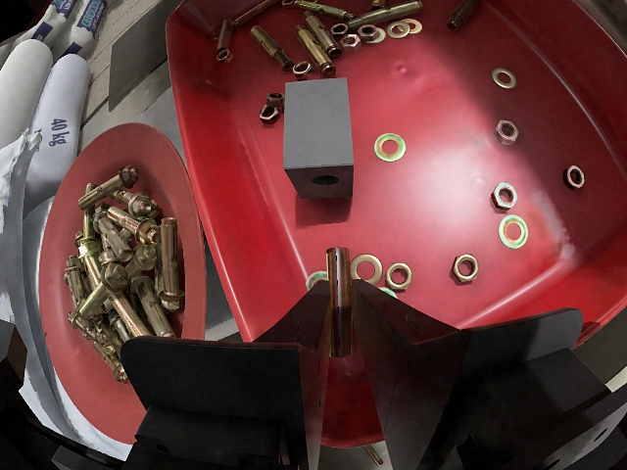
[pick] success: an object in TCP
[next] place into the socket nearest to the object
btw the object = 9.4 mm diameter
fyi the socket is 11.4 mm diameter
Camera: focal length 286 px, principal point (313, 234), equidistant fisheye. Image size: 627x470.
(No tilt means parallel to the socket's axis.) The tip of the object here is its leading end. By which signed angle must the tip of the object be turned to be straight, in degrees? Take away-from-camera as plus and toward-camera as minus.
-7°
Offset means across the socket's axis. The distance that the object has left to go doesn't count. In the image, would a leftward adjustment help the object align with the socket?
Yes
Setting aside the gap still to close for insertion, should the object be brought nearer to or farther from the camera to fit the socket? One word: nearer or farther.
nearer
